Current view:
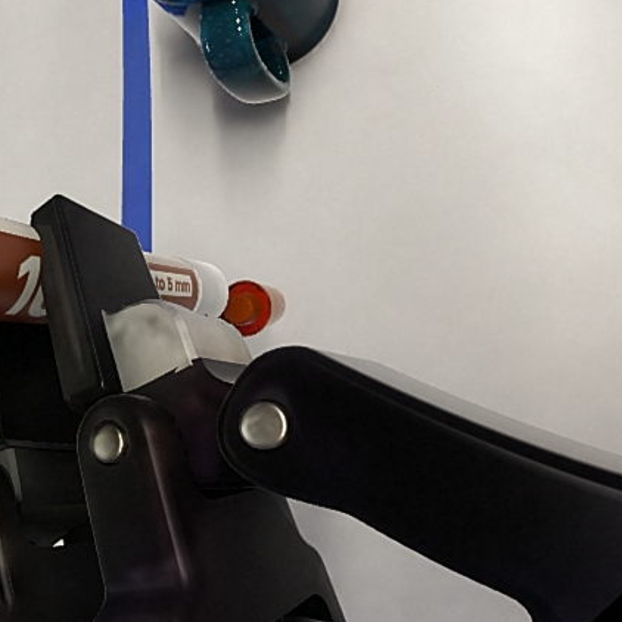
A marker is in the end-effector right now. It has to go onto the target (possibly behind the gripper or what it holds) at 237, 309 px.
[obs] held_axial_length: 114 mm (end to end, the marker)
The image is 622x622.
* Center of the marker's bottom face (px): (199, 293)
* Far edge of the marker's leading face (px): (170, 295)
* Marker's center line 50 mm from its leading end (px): (82, 282)
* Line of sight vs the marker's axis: 27.0°
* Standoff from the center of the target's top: 23 mm
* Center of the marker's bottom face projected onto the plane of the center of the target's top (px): (231, 292)
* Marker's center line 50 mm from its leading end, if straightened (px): (83, 292)
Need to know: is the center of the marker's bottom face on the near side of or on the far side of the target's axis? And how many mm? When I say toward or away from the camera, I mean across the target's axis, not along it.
Far side, 2 mm
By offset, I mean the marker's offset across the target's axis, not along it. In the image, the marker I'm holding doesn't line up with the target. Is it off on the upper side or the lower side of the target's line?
upper
